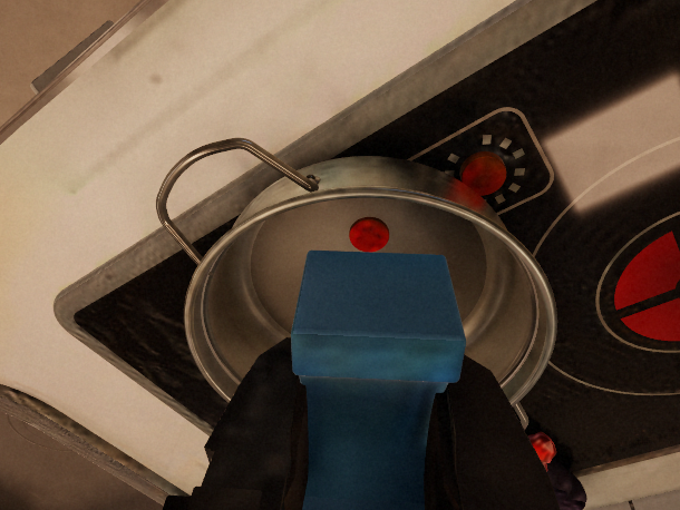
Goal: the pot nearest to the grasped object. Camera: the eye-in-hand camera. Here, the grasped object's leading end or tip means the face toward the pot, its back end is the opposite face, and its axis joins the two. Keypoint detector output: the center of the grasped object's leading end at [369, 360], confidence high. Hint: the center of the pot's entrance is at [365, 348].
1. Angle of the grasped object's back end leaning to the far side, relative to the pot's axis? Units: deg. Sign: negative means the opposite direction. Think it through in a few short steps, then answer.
If it were straight, the grasped object would be seen about 49° from end-on
It's seen about 42° from end-on
Its back end leans 49 - 42 = 7° to the near side, so its leading end points to the far side
=> -7

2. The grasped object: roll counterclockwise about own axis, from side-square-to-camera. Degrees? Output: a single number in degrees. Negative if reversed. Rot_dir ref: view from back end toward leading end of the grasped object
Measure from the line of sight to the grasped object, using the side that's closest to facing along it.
-3

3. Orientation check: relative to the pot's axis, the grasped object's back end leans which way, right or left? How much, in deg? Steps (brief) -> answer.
Leading end at [369, 360]
20 mm back along its center line: [370, 426]
If it were straight, that would be at [369, 433]
The difference has a component of 0.7 px right
At about 4.79 px/mm, that's 0.7 / 4.79 = 0.1 mm
Its back end leans asin(0.1 / 20) = 0° that way
=> 0°

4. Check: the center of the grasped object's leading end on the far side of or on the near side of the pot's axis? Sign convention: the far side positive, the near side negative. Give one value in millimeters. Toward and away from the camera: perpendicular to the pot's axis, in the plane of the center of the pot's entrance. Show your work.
Leading end at [369, 360], pot at [365, 348]
Gap along the axis ≈ 13.2 mm
Pushed straight in, it lands at [370, 321]
Its miss has a component of 26.6 px to the near side
Scale that way ≈ 2.62 px/mm
Offset = 26.6 / 2.62 = 10.2 mm
=> -10.2

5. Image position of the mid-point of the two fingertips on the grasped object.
[370, 377]

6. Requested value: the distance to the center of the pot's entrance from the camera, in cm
14.4 cm

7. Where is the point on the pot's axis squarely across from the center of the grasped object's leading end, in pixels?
[365, 387]
